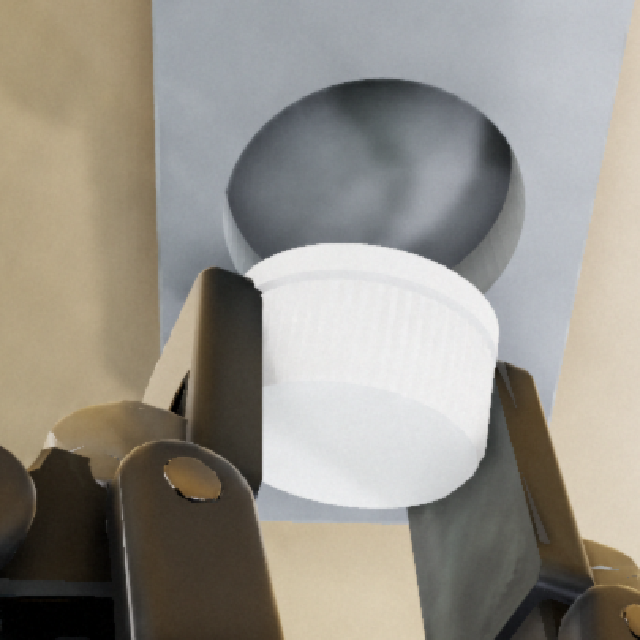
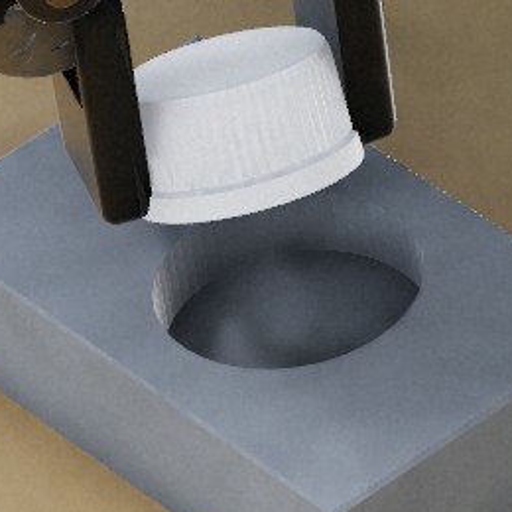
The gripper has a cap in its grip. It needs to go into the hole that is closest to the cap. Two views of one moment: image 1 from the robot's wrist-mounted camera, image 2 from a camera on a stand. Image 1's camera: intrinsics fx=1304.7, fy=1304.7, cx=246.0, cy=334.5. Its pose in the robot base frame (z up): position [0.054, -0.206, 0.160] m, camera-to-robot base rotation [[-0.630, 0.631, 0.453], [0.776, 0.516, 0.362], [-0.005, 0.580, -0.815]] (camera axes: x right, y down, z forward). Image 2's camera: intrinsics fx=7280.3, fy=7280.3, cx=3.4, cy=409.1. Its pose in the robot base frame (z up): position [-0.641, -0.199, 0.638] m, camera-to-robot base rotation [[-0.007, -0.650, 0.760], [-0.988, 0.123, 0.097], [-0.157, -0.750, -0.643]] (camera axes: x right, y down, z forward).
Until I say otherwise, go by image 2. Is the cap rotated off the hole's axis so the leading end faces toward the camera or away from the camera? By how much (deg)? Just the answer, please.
Toward, 24 degrees
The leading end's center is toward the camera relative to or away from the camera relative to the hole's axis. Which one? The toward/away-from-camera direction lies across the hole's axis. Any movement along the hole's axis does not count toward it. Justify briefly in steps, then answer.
Image 2: leading end at (250, 182), hole at (288, 279)
Image 1: leading end at (363, 323), hole at (373, 218)
Let g be the gap along the axis, d the offset away from image 2's camera, and s the offset to the right in image 2
s ≈ -2.8 mm
In image 2 it looks 13.5 mm out along the axis: 0.77 g + 0.63 d = 13.5
In image 1 it looks -3.0 mm across the axis (right is positive): -0.71 d - 0.7 s = -3.0
Solving: g = 11.8 mm, d = 7.0 mm
=> Away
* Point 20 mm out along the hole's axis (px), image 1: (387, 311)
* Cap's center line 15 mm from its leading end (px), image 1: (346, 435)
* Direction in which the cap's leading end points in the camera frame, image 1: [0.17, -0.83, 0.53]
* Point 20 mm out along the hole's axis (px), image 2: (268, 163)
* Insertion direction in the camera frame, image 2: [0.16, 0.75, 0.64]
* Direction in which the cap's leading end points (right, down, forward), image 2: [0.25, 0.93, 0.28]
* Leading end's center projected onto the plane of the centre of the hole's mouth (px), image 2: (261, 250)
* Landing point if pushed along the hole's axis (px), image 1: (356, 269)
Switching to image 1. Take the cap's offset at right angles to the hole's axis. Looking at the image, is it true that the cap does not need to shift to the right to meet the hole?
No
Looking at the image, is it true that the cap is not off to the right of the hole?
Yes
